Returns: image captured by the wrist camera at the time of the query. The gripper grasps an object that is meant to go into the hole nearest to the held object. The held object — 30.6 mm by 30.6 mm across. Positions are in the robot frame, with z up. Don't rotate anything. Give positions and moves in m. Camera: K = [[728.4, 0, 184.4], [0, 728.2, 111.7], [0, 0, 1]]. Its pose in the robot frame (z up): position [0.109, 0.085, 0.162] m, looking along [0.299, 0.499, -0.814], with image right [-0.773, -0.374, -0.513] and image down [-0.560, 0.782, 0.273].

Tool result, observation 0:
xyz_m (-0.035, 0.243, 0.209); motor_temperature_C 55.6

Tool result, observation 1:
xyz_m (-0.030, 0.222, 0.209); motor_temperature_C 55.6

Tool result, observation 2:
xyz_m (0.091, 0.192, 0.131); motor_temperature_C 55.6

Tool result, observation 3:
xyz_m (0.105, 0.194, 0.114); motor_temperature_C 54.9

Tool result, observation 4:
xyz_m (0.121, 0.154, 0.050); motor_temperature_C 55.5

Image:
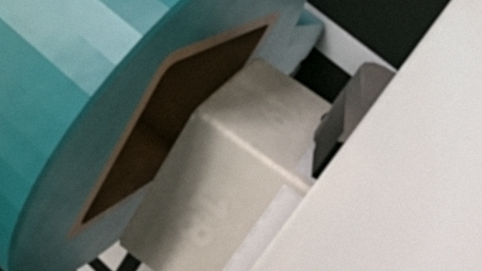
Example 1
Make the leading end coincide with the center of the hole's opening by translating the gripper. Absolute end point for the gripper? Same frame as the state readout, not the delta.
(0.124, 0.151, 0.051)
